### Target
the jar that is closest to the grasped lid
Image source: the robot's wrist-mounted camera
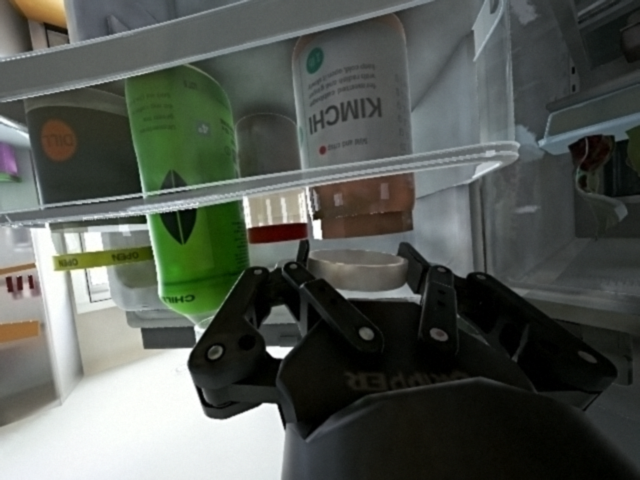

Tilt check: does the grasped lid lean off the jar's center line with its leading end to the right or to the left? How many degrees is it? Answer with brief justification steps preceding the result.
Leading end at (354, 255)
10 mm back along its center line: (354, 268)
If it were straight, that would be at (355, 268)
The difference has a component of 1.8 px to the left
At about 1.34 px/mm, that's 1.8 / 1.34 = 1.3 mm
Its tail end leans asin(1.3 / 10) = 7° that way, so its leading end points to the right
Final answer: right, 7°
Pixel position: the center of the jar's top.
(361, 234)
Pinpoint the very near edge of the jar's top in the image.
(362, 236)
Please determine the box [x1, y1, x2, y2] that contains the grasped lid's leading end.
[305, 248, 408, 266]
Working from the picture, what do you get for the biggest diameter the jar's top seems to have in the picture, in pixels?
98 px
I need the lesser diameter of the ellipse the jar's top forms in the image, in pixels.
5 px
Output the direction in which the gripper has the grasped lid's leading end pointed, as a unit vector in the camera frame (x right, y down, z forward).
[0.03, -1.00, -0.09]
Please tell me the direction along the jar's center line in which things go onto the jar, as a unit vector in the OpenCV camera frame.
[-0.10, -0.99, -0.06]
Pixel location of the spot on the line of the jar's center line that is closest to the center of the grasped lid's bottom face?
(363, 256)
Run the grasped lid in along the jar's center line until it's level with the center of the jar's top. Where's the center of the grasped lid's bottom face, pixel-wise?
(352, 234)
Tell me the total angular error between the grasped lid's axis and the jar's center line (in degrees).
8°
